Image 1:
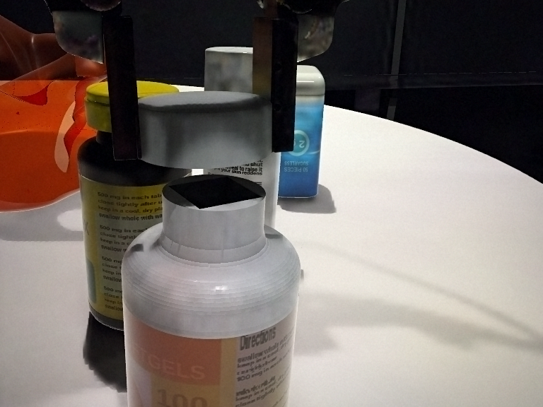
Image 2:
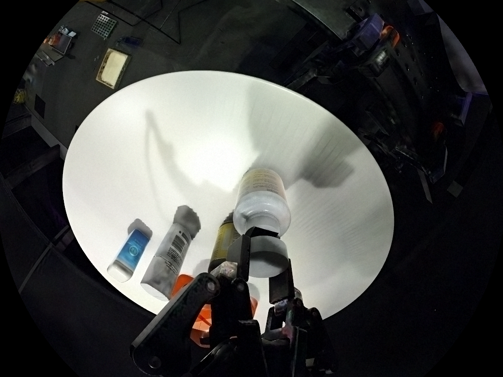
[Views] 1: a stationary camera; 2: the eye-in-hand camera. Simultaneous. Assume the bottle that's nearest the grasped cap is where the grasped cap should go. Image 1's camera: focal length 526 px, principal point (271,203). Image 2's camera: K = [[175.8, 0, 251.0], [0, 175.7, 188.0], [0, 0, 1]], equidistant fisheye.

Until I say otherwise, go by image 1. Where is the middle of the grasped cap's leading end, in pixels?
(205,150)

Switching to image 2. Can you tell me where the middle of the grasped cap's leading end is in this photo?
(262,251)

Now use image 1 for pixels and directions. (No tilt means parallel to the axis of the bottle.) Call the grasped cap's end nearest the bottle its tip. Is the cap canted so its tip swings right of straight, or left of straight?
Right

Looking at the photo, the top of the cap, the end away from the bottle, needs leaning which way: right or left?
right

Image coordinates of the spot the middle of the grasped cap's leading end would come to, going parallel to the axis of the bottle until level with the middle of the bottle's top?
(204,188)

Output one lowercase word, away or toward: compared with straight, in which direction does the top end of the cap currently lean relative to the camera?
away

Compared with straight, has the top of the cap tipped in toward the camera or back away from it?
It has tipped 2 degrees back away from the camera.

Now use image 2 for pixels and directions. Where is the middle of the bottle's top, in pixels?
(262,238)

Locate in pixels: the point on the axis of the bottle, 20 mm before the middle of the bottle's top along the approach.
(262,256)

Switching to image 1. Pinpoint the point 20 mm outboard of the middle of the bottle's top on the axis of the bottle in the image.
(216,125)

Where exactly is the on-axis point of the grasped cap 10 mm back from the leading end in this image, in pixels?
(204,116)

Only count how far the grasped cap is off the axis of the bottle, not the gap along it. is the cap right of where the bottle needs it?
no

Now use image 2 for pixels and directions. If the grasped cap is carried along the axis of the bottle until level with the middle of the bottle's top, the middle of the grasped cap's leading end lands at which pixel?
(262,241)

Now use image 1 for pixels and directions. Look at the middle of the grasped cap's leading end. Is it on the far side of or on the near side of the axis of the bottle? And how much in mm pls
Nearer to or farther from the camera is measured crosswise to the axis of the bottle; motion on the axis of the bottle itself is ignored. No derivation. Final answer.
1.9 mm to the far side

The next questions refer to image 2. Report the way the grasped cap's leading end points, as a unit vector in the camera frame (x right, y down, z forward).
[0.03, -0.53, 0.85]

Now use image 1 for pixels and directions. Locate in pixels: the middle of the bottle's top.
(214,191)

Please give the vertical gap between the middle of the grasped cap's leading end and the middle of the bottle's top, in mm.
12.1

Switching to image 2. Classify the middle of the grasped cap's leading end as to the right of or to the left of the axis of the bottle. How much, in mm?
0.4 mm right
